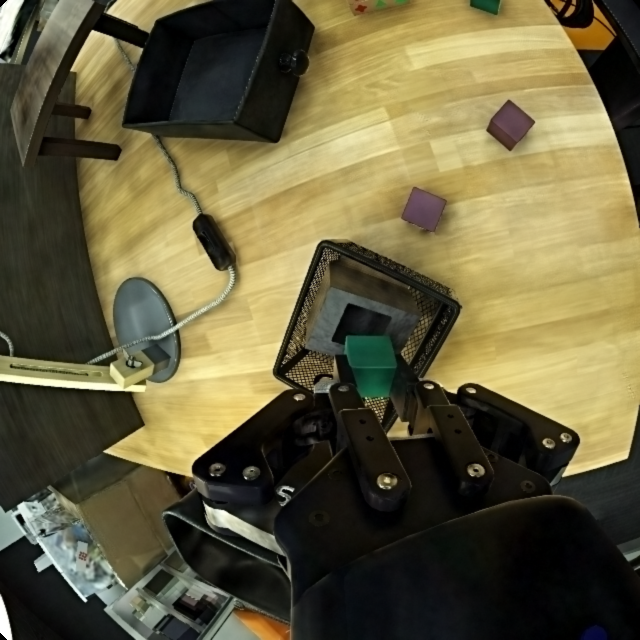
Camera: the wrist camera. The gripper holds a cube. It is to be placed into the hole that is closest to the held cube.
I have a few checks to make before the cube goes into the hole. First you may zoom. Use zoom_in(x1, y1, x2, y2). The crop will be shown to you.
zoom_in(290, 260, 450, 420)
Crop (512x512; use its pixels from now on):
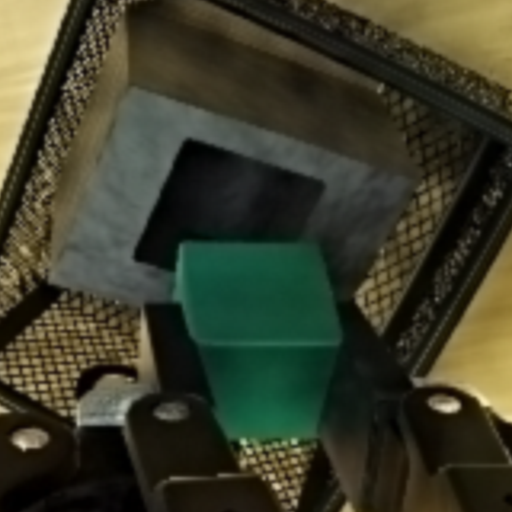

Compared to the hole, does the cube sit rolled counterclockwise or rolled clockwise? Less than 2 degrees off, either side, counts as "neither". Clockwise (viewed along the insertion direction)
counterclockwise

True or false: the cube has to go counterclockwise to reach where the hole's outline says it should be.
False.

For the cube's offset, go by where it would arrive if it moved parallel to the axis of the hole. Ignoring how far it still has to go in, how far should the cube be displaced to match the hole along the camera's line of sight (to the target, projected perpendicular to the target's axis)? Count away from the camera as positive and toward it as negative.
-14.5 mm

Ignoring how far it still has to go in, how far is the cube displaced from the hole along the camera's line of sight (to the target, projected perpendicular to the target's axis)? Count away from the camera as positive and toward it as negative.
+14.5 mm

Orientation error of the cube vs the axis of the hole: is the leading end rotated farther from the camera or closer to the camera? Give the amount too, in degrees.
closer, 6 degrees

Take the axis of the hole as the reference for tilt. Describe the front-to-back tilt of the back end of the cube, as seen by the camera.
Leaning away from the camera

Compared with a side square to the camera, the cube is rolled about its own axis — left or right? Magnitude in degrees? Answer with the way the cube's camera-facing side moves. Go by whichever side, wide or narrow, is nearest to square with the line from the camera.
right, 15 degrees

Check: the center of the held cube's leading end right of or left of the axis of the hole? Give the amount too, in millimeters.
right, 0.2 mm
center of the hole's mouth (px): [227, 222]
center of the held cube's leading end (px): [241, 291]
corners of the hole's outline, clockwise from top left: [185, 136], [328, 182], [265, 297], [129, 259]
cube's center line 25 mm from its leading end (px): [259, 393]
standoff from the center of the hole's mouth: 2.1 mm
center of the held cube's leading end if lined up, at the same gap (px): [229, 228]
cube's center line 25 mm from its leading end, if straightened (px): [257, 384]
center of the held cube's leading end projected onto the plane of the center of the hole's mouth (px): [240, 284]
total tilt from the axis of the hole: 6 degrees
